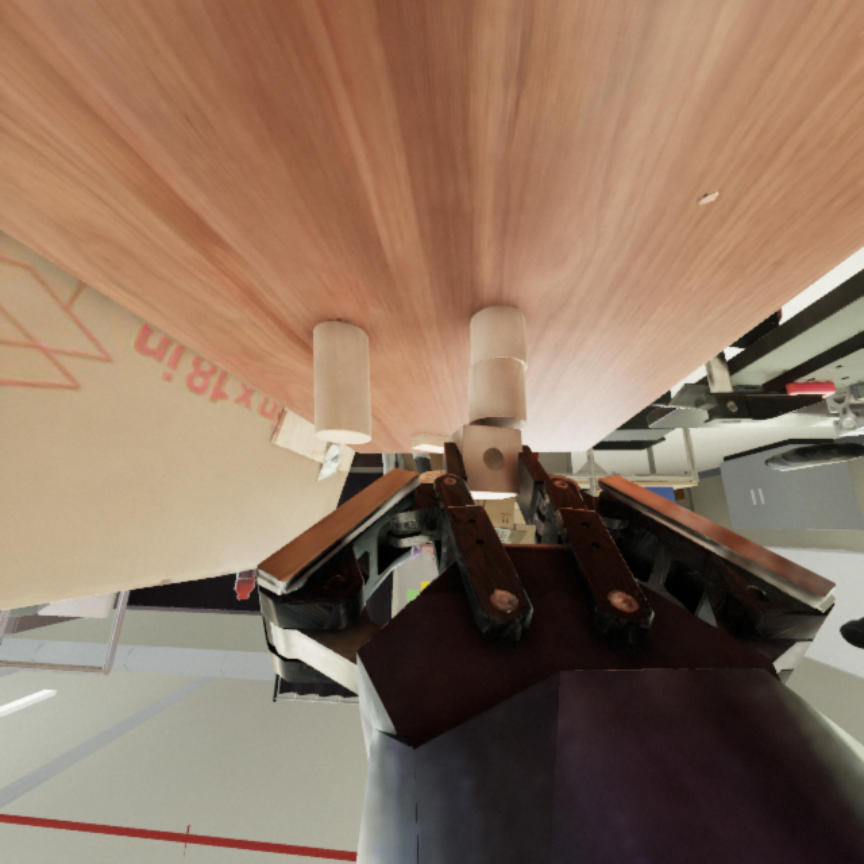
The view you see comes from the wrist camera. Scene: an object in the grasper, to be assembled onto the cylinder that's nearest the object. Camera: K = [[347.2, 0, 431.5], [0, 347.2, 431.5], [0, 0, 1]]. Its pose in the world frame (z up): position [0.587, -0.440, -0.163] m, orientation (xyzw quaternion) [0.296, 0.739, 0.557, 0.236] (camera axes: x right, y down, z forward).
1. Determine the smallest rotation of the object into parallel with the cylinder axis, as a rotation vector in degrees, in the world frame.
[-1, 0, 0]

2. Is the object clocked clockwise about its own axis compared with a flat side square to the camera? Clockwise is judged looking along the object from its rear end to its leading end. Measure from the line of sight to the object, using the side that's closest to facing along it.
yes

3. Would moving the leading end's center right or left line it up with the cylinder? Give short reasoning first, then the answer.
Leading end at [481, 434], cylinder at [497, 425]
Gap along the axis ≈ 4.1 mm
Pushed straight on, it lands at [481, 426]
Its miss has a component of 16.0 px left
Scale that way ≈ 2.03 px/mm
Offset = 16.0 / 2.03 = 7.9 mm
=> right

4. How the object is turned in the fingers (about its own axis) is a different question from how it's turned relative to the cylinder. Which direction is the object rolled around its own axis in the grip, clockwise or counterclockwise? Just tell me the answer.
clockwise

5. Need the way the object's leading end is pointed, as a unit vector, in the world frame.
[0.01, 0.02, -1.00]

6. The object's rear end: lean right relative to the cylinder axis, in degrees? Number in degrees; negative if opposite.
0

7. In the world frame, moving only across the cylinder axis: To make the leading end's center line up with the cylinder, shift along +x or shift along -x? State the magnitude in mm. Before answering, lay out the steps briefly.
Move right ≈ 7.8 mm, along [-0.82, 0.57, 0.00]
Move to the far side ≈ -0.3 mm, along [0.57, 0.82, 0.00]
x: 7.8 × -0.82 + -0.3 × 0.57 = -6.6 mm
=> 6.6 mm -x
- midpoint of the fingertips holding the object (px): [483, 461]
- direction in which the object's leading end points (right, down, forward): [0.03, -0.96, 0.28]
